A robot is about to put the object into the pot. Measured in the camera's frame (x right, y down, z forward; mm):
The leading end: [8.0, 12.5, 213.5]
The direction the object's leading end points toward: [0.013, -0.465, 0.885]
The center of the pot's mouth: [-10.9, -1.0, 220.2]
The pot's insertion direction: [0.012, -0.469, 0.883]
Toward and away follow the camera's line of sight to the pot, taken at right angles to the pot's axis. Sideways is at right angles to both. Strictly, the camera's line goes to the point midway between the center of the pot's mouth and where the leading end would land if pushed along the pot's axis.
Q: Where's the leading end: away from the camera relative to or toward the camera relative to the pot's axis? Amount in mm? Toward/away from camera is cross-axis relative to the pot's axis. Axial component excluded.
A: Away, 8.1 mm
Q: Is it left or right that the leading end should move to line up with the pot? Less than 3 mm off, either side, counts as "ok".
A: Left
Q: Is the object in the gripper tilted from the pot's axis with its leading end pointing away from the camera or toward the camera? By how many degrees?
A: 0°
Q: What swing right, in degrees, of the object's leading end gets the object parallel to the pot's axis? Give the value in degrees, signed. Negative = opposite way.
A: 0
